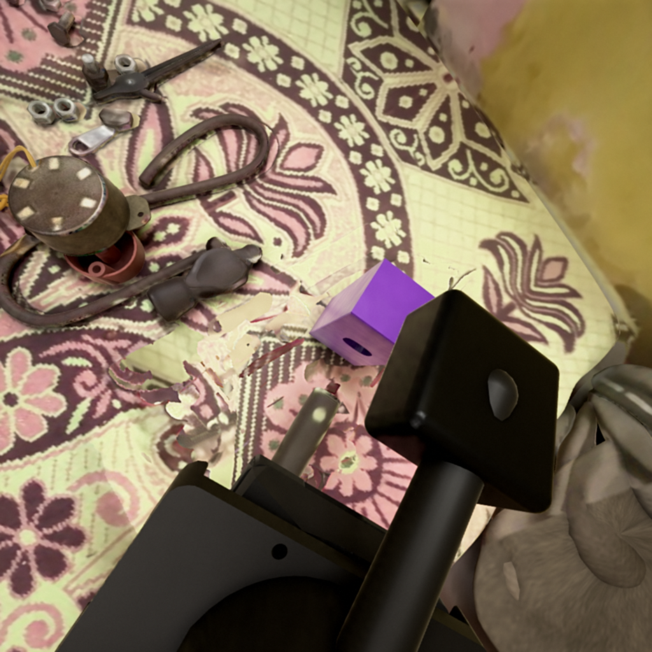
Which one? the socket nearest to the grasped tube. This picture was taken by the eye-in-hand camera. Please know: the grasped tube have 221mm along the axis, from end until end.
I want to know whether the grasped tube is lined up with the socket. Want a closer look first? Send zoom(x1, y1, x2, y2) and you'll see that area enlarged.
zoom(240, 290, 420, 470)
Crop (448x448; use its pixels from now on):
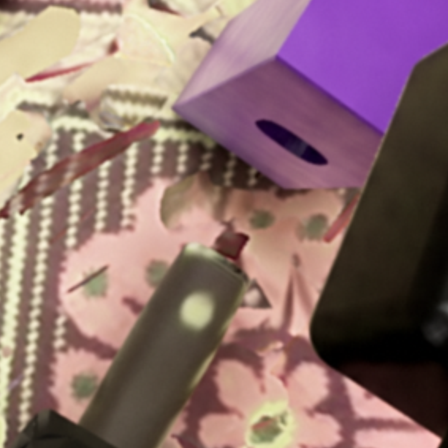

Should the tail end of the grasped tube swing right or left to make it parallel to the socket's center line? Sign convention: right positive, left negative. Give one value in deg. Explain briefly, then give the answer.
Leading end at (220, 258)
30 mm back along its center line: (156, 370)
If it were straight, that would be at (153, 368)
The difference has a component of 3.1 px right
At about 4.27 px/mm, that's 3.1 / 4.27 = 0.7 mm
Its tail end leans asin(0.7 / 30) = 1° that way, so its leading end points left
So: -1

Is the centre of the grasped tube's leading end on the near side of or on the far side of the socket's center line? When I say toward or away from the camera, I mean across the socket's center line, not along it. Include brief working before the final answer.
Leading end at (220, 258), socket at (291, 142)
Gap along the axis ≈ 33.3 mm
Pushed straight in, it lands at (287, 147)
Its miss has a component of 5.5 px to the far side
Scale that way ≈ 0.98 px/mm
Offset = 5.5 / 0.98 = 5.6 mm
So: Far side

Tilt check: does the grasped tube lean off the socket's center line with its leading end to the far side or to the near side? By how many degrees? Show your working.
If it were straight, the grasped tube would be seen about 85° from end-on
It's seen about 81° from end-on
Its tail end leans 85 - 81 = 4° to the near side, so its leading end points to the far side
So: 4 deg to the far side

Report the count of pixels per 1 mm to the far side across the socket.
1.0

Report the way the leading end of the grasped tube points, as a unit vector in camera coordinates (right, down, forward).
[0.50, -0.80, 0.33]
